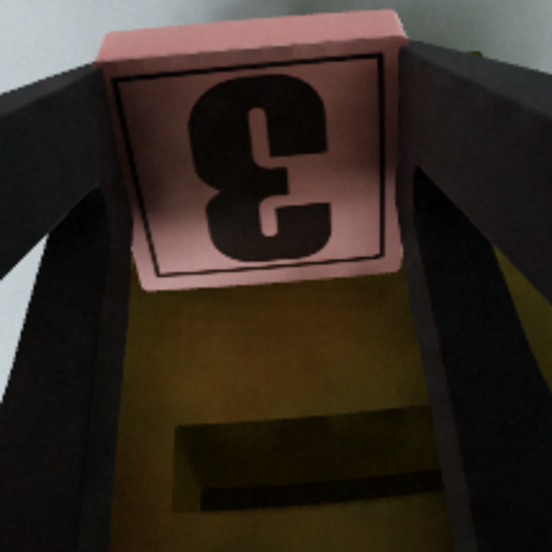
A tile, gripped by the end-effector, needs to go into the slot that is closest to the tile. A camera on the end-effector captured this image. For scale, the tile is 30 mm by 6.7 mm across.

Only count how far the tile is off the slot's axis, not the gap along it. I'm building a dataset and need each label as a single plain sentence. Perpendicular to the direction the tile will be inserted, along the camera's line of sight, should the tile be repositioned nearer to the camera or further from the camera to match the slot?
It should be repositioned nearer to the camera.

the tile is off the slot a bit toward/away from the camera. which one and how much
away, 22.1 mm

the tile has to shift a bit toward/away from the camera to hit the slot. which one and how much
toward, 22.1 mm

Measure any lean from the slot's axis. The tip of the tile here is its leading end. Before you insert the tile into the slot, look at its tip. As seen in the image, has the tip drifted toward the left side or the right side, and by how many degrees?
The left side, 2 degrees

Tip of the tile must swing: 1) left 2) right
2

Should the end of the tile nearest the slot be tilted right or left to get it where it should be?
right

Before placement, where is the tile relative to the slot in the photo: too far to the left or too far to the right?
It's too far to the left.

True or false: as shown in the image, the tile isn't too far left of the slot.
False

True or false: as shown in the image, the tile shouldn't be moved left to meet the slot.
True

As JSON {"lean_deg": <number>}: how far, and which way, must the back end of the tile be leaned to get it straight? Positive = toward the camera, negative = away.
{"lean_deg": 6}
